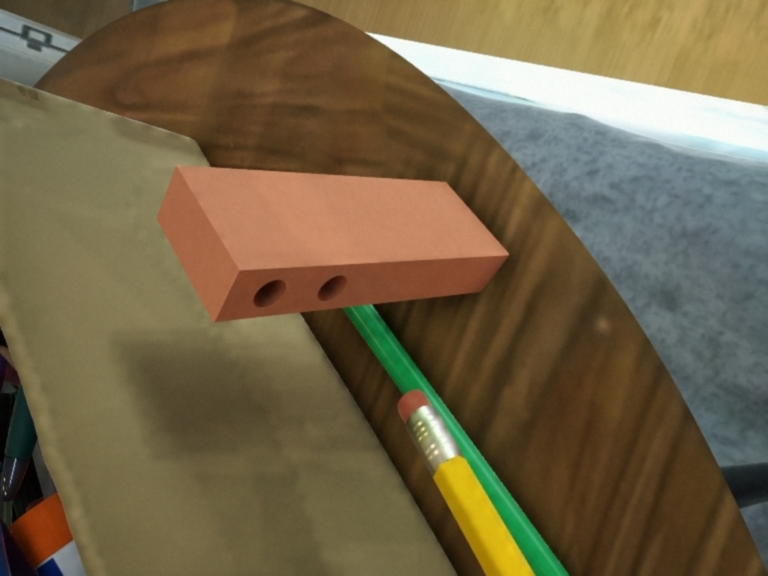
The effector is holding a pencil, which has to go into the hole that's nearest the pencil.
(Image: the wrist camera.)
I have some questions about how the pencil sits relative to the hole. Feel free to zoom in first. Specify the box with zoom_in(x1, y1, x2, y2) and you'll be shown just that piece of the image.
zoom_in(210, 220, 560, 570)
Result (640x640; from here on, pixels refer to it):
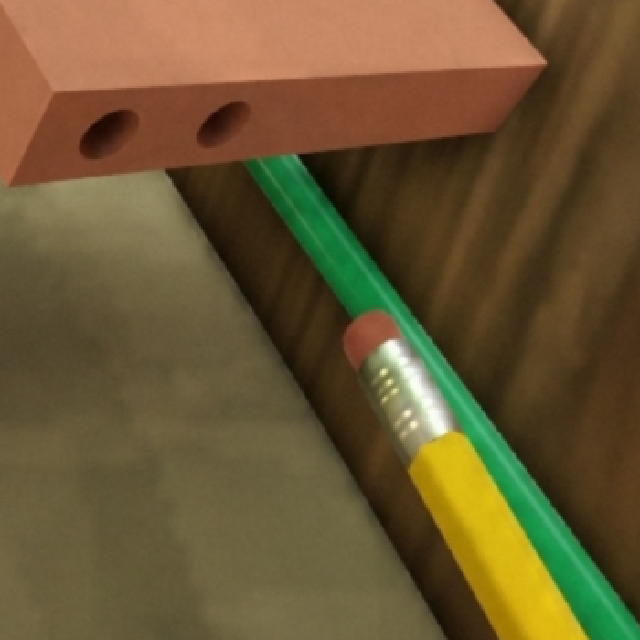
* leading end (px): (364, 326)
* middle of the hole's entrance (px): (223, 125)
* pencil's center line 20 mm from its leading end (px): (444, 466)
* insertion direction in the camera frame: [-0.52, -0.71, 0.47]
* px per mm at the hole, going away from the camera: 4.0
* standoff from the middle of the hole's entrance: 33 mm
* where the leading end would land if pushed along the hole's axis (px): (225, 123)
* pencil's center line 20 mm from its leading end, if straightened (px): (464, 473)
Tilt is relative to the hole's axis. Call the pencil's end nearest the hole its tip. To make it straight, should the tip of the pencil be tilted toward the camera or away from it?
The tip should be tilted 15° toward the camera.
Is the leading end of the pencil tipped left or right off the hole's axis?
right
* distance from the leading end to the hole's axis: 0 mm
